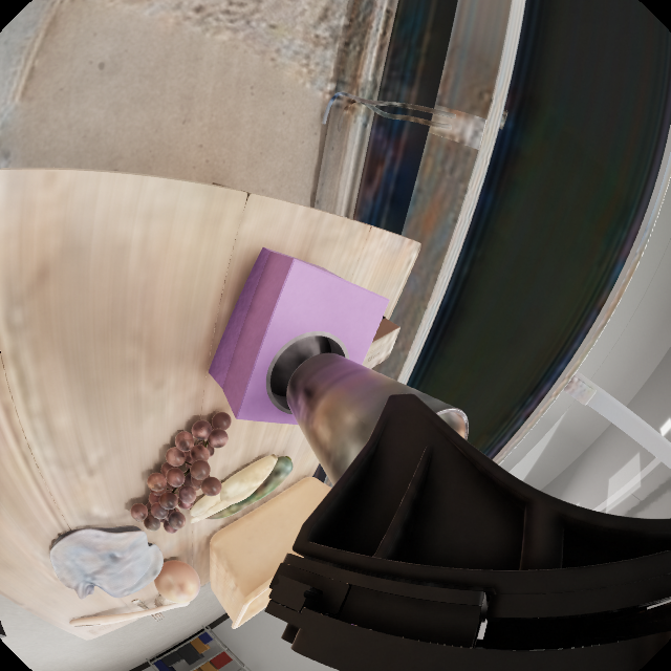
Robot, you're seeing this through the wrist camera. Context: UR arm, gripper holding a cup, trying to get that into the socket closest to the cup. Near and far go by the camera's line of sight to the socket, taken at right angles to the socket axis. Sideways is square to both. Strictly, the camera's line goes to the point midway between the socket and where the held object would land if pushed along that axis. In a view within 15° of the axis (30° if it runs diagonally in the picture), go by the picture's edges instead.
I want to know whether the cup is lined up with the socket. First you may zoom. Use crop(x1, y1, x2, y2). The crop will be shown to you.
crop(260, 300, 410, 450)
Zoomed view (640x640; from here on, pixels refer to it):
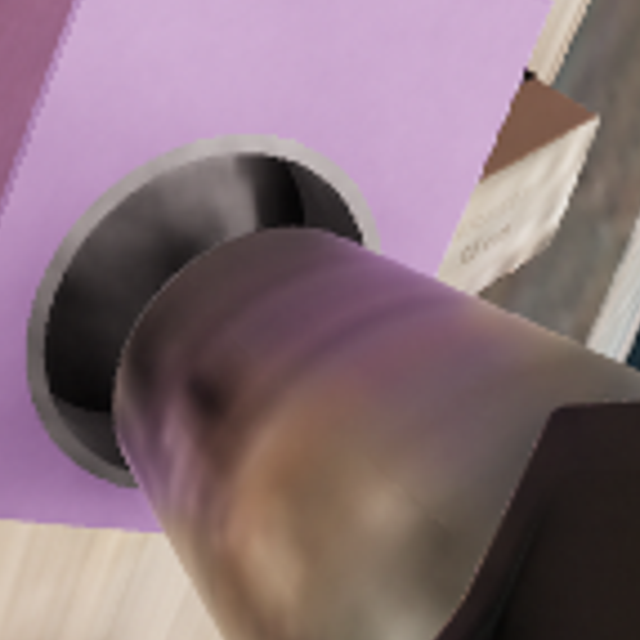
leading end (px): x=251, y=366
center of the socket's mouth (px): x=214, y=323
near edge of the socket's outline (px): x=106, y=214
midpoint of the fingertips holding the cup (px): x=623, y=436
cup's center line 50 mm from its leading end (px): x=433, y=533
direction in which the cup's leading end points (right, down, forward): [-0.53, -0.34, 0.78]
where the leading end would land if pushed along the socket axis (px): x=242, y=357

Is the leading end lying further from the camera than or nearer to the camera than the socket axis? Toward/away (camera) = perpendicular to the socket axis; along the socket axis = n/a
further

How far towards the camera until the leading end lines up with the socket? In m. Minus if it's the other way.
+0.0093

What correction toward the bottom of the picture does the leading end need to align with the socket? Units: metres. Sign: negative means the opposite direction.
-0.0008

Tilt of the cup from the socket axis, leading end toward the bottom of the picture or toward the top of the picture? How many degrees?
down, 1 degree
